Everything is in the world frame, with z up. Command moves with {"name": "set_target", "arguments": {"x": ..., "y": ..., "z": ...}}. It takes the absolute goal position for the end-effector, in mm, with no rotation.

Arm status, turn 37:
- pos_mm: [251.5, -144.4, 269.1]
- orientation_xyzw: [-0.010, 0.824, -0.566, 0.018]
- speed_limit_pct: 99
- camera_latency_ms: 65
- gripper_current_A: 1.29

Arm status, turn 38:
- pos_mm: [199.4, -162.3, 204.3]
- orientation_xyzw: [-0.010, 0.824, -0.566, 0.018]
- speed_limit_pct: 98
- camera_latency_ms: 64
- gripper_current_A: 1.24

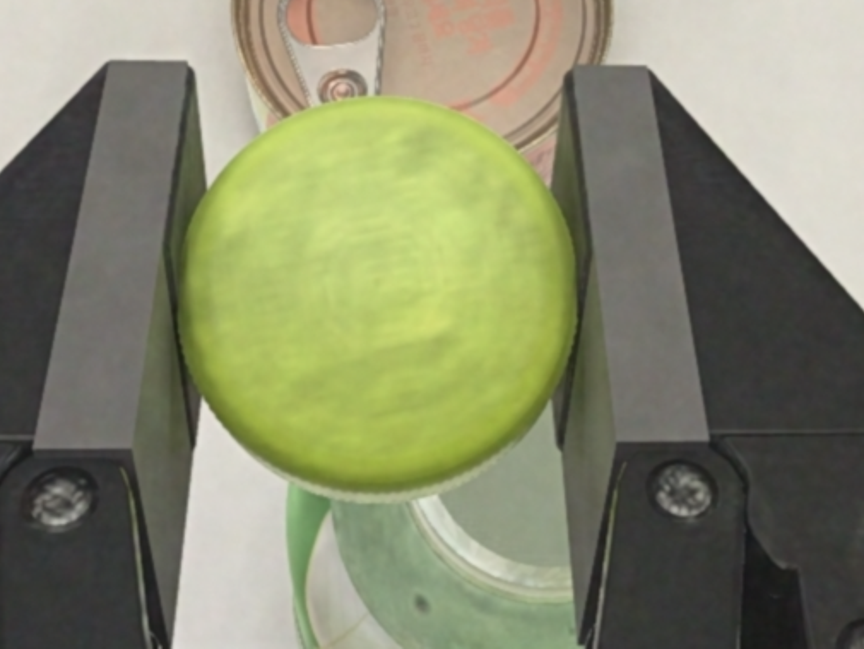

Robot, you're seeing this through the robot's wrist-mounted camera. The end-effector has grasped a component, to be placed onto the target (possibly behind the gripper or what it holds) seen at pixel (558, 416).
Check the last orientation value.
[-0.010, 0.824, -0.566, 0.018]
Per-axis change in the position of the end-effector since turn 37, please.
[-52.1, -17.9, -64.8]
